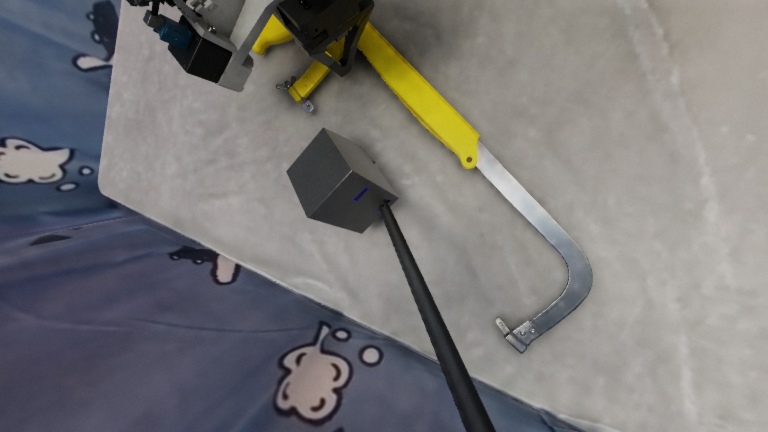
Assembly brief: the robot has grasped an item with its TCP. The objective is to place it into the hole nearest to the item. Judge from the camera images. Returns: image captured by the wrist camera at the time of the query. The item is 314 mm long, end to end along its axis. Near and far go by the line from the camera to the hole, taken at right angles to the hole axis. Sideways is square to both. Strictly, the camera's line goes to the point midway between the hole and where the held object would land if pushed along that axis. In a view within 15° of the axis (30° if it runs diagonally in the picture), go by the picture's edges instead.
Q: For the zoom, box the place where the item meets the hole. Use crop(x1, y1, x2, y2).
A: crop(330, 160, 430, 260)
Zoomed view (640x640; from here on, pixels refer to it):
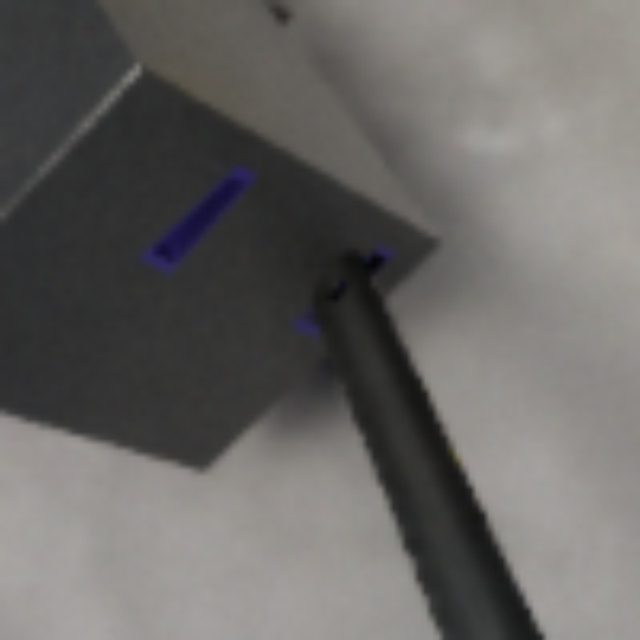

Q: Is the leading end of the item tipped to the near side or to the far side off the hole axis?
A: far side

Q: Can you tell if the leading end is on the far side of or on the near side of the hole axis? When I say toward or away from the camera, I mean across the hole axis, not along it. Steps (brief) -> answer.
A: Leading end at (330, 267), hole at (347, 291)
Gap along the axis ≈ 1.2 mm
Pushed straight in, it lands at (326, 261)
Its miss has a component of 36.2 px to the near side
Scale that way ≈ 3.98 px/mm
Offset = 36.2 / 3.98 = 9.1 mm
=> near side

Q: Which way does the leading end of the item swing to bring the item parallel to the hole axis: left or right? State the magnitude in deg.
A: left, 5°
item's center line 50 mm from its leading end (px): (415, 465)
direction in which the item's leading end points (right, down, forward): [-0.20, -0.49, 0.85]
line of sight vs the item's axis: 29°
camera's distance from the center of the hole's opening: 24.7 cm
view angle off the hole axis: 57°
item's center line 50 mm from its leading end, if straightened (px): (521, 545)
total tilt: 27°
